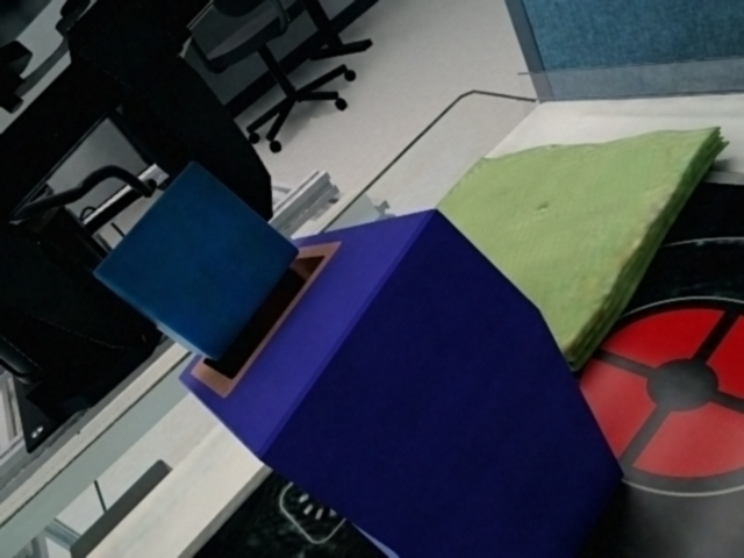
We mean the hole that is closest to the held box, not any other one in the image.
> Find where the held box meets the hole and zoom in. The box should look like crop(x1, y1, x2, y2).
crop(80, 180, 370, 470)
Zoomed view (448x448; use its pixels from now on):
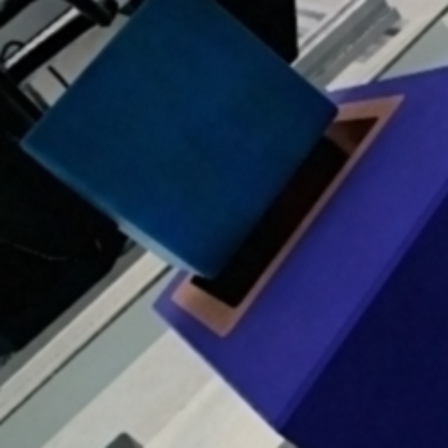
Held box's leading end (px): [252, 192]
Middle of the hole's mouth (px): [278, 204]
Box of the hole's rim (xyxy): [188, 115, 382, 311]
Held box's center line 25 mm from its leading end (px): [114, 85]
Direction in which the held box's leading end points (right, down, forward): [0.71, 0.62, 0.34]

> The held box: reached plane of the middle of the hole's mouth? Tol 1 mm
No
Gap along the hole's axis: 5 mm
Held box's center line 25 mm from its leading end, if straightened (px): [114, 85]
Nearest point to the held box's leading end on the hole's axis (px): [254, 185]
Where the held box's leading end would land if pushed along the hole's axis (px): [276, 211]

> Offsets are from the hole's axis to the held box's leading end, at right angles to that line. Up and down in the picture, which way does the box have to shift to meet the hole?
Up

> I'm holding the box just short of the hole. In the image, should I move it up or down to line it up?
up

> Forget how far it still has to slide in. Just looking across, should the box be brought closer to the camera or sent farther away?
farther away

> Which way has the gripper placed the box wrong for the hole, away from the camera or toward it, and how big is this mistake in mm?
Toward the camera, 2 mm.

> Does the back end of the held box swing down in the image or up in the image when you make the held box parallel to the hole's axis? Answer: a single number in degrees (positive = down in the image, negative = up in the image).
-0.2

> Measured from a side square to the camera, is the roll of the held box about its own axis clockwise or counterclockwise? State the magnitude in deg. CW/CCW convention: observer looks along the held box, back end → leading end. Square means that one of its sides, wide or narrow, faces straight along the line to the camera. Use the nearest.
Counterclockwise, 8.8°
